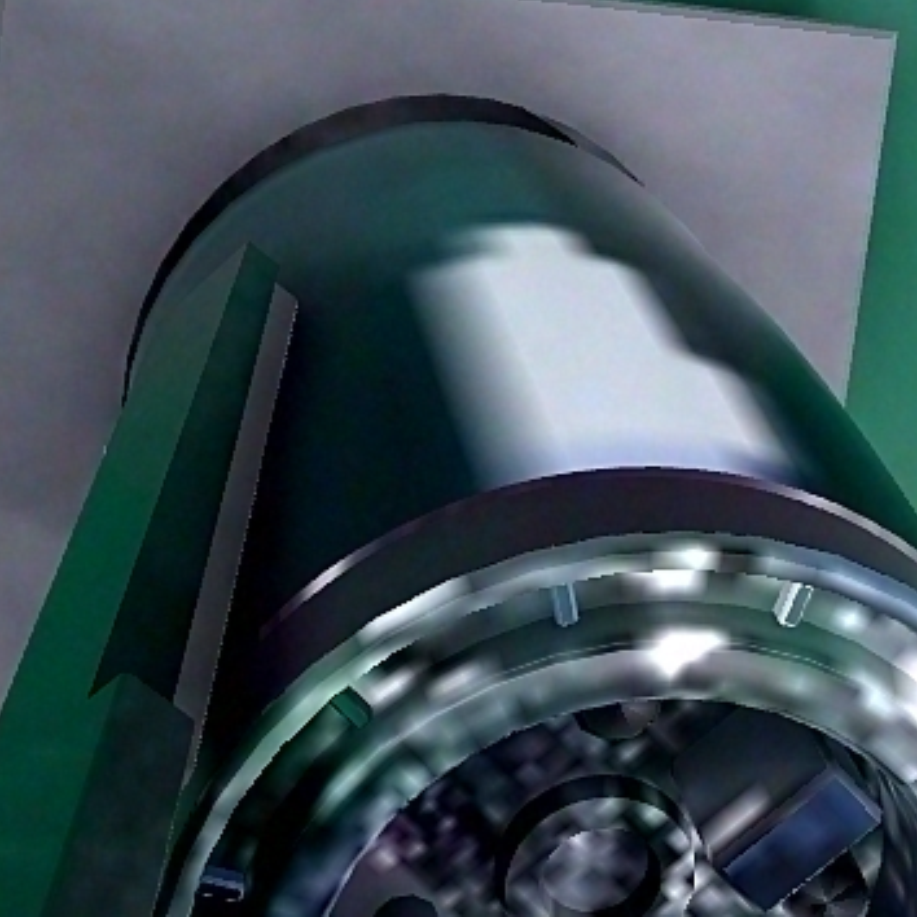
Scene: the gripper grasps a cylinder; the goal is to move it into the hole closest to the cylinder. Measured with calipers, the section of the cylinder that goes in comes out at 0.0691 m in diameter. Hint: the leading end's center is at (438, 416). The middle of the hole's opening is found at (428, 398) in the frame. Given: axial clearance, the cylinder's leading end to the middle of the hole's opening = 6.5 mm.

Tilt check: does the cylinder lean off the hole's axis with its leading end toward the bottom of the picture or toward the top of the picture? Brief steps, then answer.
Leading end at (438, 416)
50 mm back along its center line: (522, 658)
If it were straight, that would be at (599, 572)
The difference has a component of 82.5 px toward the bottom of the picture
At about 11.1 px/mm, that's 82.5 / 11.1 = 7.4 mm
Its rear end leans asin(7.4 / 50) = 9° that way, so its leading end points toward the top of the picture
Answer: Up
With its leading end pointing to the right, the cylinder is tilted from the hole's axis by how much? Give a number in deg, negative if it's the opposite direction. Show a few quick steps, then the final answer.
Leading end at (438, 416)
50 mm back along its center line: (522, 658)
If it were straight, that would be at (599, 572)
The difference has a component of 72.6 px to the left
At about 10.96 px/mm, that's 72.6 / 10.96 = 6.6 mm
Its rear end leans asin(6.6 / 50) = 8° that way, so its leading end points to the right
Answer: 8
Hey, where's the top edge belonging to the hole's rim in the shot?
(429, 93)
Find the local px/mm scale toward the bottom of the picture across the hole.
8.5
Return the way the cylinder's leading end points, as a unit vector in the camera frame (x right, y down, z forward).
[-0.11, -0.26, 0.96]
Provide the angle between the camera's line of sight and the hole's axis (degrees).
22
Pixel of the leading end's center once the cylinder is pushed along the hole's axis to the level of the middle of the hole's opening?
(422, 400)
